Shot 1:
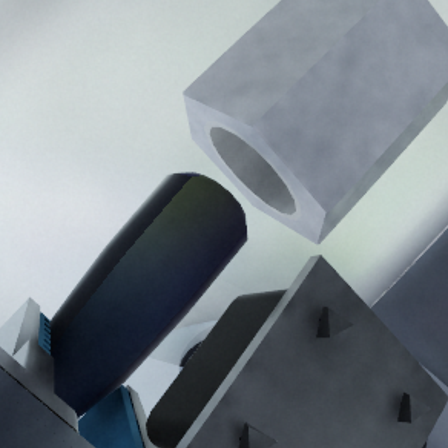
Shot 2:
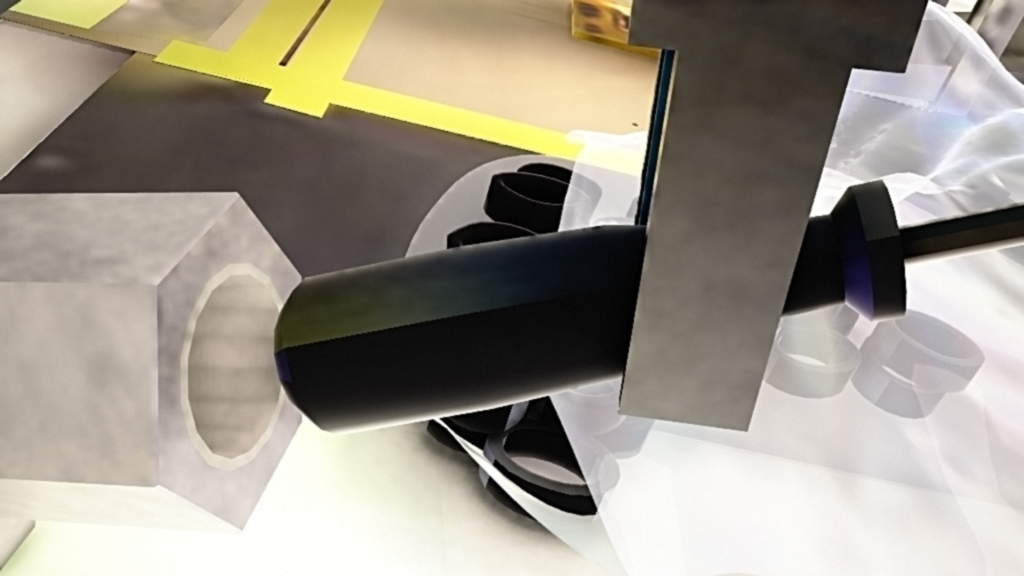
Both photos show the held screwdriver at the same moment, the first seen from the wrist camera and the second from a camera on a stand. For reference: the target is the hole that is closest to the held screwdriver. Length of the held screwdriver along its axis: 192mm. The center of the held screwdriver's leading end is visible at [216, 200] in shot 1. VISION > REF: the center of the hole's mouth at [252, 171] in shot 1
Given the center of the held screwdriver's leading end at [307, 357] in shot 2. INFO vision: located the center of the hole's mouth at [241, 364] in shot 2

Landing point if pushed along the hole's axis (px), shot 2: [228, 355]
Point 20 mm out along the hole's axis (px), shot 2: [352, 368]
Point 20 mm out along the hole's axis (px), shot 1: [202, 223]
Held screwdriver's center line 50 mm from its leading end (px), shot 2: [605, 300]
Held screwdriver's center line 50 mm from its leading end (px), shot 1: [96, 345]

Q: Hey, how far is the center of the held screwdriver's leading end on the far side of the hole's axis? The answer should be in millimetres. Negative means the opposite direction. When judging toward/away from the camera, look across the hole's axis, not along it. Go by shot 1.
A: -4.5

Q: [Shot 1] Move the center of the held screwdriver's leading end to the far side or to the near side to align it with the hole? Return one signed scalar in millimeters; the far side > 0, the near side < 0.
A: 4.5

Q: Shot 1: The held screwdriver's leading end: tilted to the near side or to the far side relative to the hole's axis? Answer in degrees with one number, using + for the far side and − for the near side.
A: 12.5

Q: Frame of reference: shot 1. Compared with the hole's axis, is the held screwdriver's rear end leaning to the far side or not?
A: No
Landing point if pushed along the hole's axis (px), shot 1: [251, 164]
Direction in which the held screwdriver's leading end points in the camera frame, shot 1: [0.59, -0.73, 0.34]
